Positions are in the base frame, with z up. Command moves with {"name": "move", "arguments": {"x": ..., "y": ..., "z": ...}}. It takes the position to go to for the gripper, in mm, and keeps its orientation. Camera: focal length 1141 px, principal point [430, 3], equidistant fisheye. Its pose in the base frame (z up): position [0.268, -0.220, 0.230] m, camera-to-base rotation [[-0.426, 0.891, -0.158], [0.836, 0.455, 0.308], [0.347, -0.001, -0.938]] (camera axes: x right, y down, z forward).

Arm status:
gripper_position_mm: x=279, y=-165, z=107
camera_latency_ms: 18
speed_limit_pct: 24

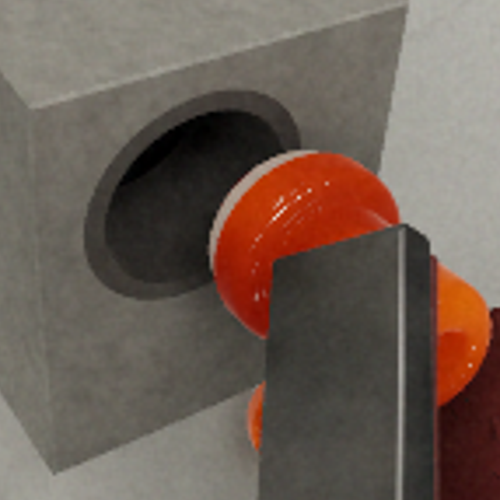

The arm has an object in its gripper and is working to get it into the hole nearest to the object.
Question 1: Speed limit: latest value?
24%
